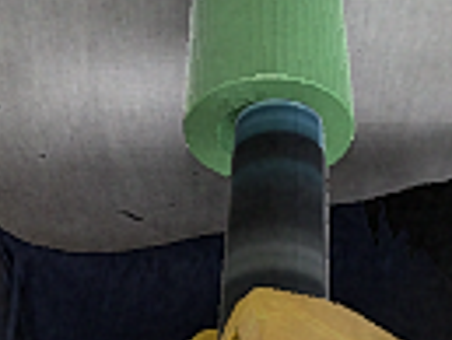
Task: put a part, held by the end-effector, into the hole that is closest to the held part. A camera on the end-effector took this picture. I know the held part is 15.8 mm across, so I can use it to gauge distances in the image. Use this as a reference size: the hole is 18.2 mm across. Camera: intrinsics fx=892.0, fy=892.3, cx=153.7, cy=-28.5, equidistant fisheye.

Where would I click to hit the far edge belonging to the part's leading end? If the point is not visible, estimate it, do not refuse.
(279, 152)
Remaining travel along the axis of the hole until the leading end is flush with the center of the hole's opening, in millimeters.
2.2 mm
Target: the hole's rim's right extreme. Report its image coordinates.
(321, 133)
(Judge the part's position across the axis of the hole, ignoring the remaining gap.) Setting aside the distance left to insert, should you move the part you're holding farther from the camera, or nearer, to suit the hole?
Farther
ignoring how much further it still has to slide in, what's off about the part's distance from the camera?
it's too close
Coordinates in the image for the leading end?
(279, 126)
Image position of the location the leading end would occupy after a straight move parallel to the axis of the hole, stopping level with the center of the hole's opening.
(278, 116)
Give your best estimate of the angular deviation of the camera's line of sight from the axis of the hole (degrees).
52.1°
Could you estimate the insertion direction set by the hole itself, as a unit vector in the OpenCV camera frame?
[0.08, -0.67, 0.74]
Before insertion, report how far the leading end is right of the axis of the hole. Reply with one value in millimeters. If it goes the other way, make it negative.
1.8
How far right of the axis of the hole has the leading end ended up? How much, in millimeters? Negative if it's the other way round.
1.8
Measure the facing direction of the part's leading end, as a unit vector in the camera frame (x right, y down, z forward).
[0.10, -0.67, 0.73]
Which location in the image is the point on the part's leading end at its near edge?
(278, 98)
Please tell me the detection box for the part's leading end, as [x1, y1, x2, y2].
[235, 98, 323, 152]
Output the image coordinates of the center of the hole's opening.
(268, 134)
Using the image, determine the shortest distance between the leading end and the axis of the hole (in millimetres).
5.2 mm
